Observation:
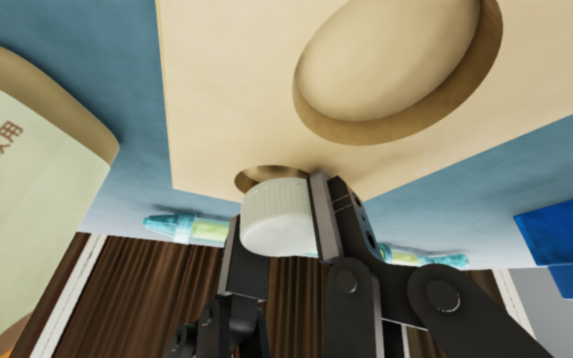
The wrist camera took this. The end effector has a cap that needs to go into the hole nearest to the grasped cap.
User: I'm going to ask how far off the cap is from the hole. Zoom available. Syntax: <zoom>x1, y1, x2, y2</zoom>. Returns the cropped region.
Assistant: <zoom>210, 100, 400, 290</zoom>
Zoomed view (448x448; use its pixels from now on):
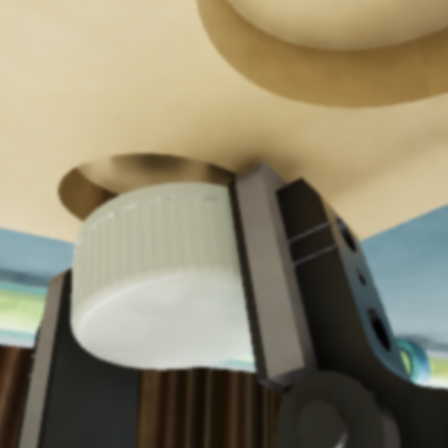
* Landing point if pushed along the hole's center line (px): (178, 208)
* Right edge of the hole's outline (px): (260, 214)
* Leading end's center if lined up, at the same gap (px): (157, 244)

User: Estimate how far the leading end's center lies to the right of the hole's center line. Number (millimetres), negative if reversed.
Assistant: 3.9

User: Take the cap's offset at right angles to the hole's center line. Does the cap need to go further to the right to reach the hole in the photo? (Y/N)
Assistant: N

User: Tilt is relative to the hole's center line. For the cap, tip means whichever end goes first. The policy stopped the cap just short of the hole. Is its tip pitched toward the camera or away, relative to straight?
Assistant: Its tip is pitched away from the camera.

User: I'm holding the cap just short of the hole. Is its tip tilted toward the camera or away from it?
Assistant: Away from the camera.
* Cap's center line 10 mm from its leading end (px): (180, 289)
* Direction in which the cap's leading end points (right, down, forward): [-0.09, -0.76, 0.65]
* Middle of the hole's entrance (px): (160, 206)
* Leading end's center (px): (175, 246)
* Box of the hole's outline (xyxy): [58, 153, 263, 243]
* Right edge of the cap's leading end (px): (271, 242)

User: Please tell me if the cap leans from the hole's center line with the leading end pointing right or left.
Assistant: Left

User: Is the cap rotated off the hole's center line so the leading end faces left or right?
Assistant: Left
